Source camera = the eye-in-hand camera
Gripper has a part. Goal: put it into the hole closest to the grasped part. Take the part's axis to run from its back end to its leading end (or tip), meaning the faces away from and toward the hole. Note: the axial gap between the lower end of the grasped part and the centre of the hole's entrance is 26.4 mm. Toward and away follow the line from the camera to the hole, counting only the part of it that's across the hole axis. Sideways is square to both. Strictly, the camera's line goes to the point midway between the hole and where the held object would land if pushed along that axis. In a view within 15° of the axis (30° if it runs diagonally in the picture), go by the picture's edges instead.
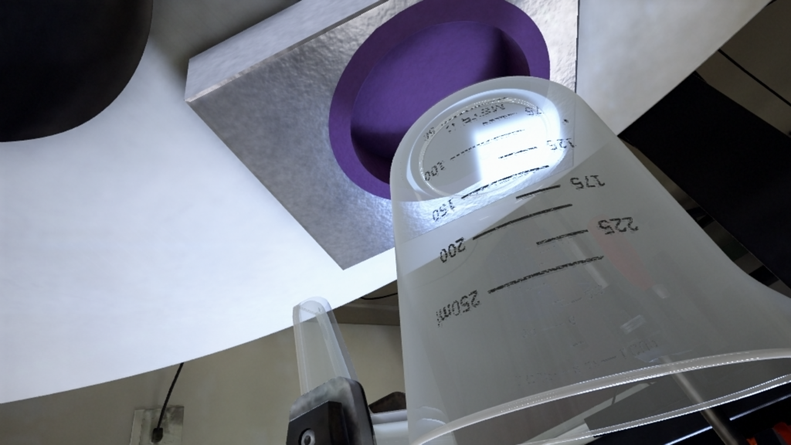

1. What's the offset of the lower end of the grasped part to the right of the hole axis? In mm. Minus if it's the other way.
+6
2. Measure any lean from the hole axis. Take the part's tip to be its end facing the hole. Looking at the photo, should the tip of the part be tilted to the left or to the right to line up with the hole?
To the left.
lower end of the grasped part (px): (483, 153)
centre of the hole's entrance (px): (442, 119)
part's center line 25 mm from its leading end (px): (506, 208)
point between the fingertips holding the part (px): (354, 396)
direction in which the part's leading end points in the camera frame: [-0.15, -0.79, 0.59]
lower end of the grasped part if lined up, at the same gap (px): (468, 161)
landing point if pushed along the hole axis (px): (455, 111)
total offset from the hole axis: 6 mm
